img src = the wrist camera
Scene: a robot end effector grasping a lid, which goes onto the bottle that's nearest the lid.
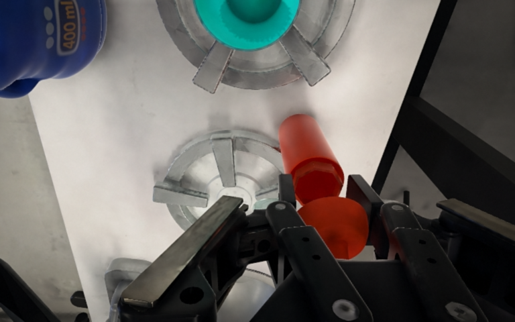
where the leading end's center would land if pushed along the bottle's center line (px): (318, 181)
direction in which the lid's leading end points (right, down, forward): [0.01, -0.61, 0.79]
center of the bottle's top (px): (317, 189)
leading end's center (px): (328, 223)
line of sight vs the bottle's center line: 36°
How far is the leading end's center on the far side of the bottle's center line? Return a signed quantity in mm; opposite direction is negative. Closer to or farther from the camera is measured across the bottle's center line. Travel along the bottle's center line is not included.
-5.0
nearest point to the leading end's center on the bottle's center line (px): (327, 231)
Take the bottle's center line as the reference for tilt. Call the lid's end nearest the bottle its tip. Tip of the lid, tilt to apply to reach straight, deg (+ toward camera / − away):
-8°
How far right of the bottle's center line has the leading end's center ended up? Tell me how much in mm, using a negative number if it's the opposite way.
1.4
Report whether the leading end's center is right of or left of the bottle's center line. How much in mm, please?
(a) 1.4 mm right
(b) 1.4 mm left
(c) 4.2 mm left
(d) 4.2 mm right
a
